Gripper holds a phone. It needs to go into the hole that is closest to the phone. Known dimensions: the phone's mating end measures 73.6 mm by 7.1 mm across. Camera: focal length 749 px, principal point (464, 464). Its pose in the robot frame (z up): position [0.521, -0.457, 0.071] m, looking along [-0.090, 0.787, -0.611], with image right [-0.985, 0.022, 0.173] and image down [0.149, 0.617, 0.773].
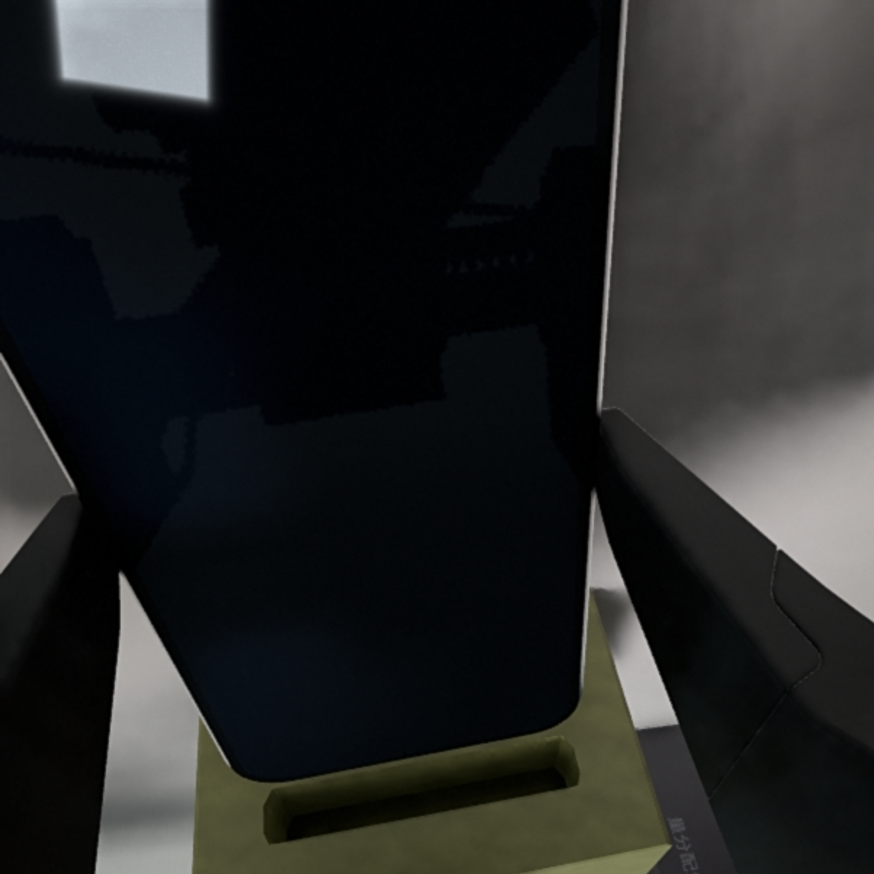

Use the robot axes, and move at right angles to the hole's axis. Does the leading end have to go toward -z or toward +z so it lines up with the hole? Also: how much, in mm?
0.4 mm -z
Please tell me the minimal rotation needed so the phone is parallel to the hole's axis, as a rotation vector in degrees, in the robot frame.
[-11, 0, -1]
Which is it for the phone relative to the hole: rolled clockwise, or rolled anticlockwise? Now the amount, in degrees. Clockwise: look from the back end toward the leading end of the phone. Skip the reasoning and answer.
0 deg
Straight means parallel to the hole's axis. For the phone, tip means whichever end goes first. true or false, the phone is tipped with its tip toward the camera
true
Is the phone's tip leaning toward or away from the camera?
It's leaning toward the camera.
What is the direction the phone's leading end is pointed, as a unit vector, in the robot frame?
[-0.01, 0.98, 0.19]
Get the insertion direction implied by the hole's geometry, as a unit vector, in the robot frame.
[0.00, 1.00, 0.00]
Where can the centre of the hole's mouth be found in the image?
(422, 787)
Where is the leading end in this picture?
(412, 746)
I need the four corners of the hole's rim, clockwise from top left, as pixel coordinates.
(263, 790), (570, 733), (583, 785), (263, 846)
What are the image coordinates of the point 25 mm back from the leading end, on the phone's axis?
(398, 680)
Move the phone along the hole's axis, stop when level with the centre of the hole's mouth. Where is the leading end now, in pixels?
(422, 789)
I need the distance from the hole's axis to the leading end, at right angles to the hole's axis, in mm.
0.4
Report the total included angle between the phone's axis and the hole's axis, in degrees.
11
